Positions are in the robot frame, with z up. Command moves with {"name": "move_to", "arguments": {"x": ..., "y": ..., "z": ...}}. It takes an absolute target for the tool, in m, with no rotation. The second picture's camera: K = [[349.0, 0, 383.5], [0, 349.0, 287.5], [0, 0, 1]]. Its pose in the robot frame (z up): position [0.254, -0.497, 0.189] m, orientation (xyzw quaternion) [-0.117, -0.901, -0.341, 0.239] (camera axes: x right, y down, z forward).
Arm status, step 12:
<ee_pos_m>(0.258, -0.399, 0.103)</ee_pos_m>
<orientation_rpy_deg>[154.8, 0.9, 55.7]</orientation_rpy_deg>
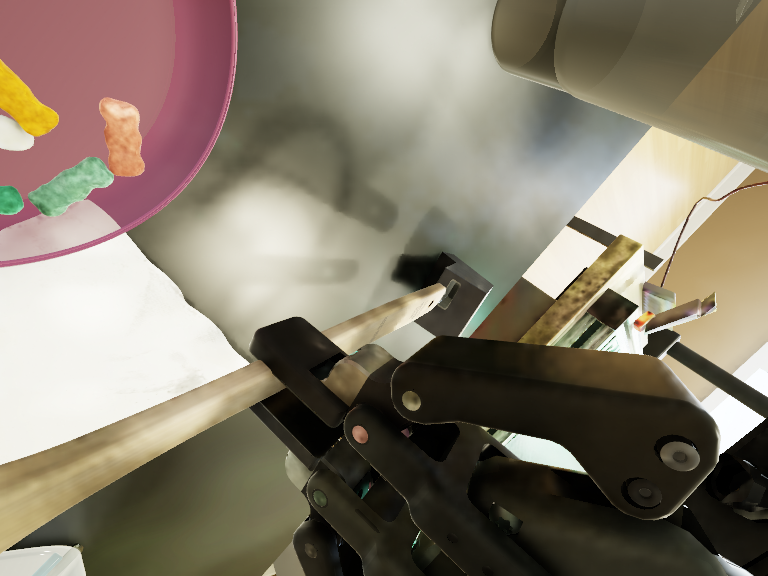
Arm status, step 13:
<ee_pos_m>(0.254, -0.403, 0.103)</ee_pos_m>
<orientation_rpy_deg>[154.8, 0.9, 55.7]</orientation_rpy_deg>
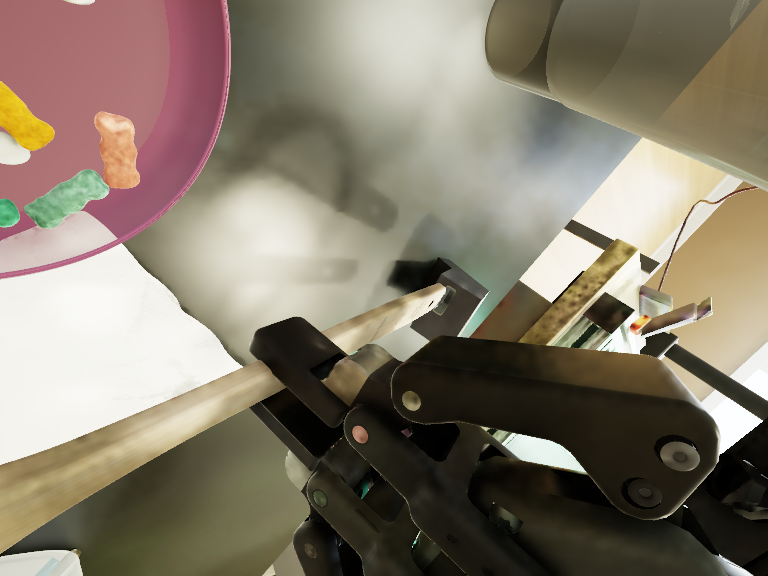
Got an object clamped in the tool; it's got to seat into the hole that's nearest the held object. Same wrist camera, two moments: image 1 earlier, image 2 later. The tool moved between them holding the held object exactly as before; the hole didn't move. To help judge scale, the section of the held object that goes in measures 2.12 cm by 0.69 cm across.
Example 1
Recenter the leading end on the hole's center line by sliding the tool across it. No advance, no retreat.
{"name": "move_to", "arguments": {"x": 0.257, "y": -0.396, "z": 0.106}}
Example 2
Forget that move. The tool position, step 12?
(0.258, -0.399, 0.103)
